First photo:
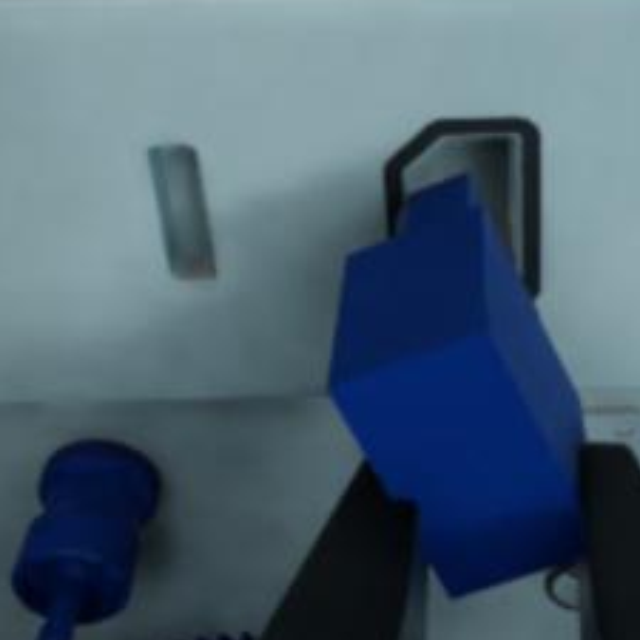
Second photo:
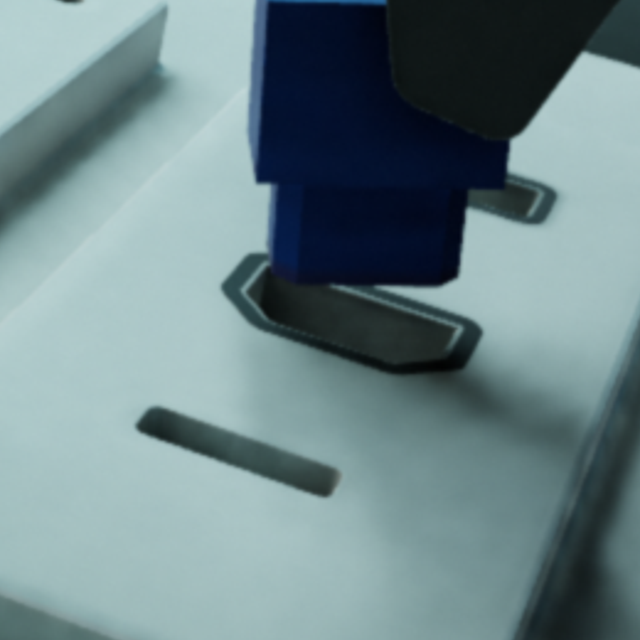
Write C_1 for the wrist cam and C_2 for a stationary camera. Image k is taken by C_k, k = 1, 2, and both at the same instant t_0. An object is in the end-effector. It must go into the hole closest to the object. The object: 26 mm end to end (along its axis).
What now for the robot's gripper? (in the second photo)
Swing the object's tail end 8° to the right, pivoting on its leading end. Then slide it straight in.
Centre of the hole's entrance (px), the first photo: (463, 218)
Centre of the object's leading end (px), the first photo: (464, 258)
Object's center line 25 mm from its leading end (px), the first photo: (468, 459)
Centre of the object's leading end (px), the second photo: (362, 266)
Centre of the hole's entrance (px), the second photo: (347, 317)
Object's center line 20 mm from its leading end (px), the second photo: (382, 52)
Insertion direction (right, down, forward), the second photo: [-0.17, 0.85, 0.49]
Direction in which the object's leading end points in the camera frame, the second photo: [-0.03, 0.89, 0.46]
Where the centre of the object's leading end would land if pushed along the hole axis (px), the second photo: (349, 318)
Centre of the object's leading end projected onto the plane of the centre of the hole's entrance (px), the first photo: (463, 220)

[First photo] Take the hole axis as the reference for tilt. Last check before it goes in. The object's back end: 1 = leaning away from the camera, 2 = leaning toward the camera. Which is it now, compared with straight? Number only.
2
